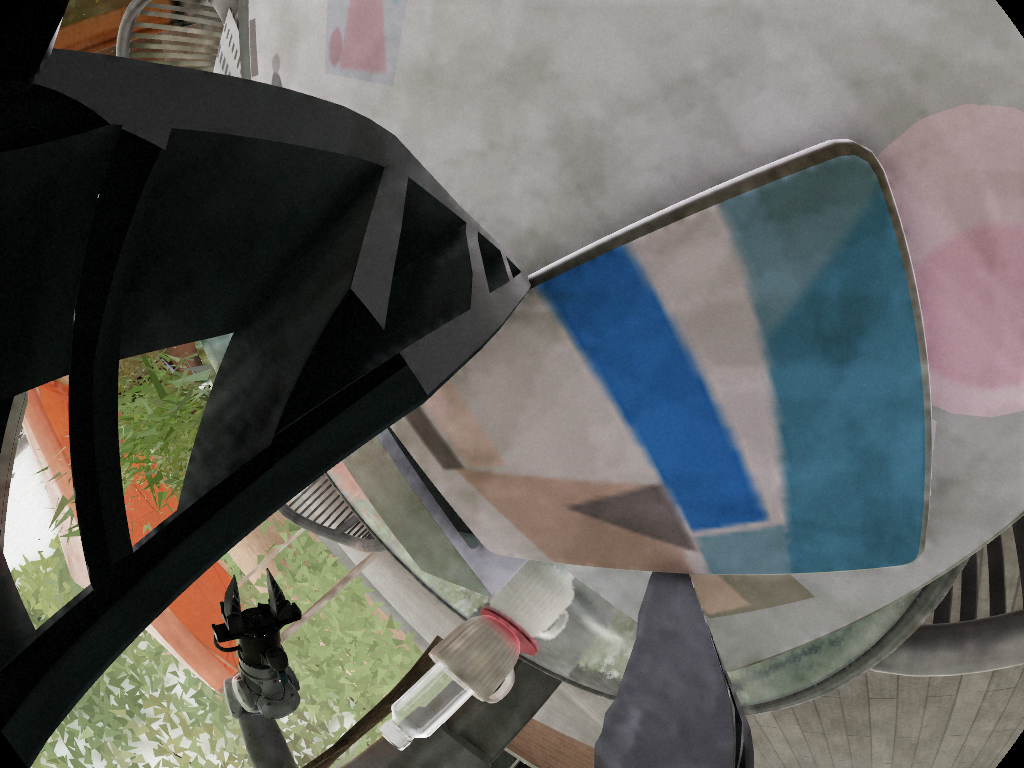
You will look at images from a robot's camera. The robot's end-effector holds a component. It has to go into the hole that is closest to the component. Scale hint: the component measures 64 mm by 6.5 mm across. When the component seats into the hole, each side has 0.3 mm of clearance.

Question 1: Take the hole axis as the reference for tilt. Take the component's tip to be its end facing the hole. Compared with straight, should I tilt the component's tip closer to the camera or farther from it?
Farther from the camera.
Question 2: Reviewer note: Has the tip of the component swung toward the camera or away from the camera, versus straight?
The tip has swung 5.9° toward the camera.
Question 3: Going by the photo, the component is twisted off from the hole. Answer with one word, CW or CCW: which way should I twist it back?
CW
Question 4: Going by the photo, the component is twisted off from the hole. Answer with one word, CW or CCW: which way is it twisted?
CCW
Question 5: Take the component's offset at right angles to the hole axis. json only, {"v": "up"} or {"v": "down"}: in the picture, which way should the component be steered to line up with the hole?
{"v": "up"}
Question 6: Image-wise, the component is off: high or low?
Low
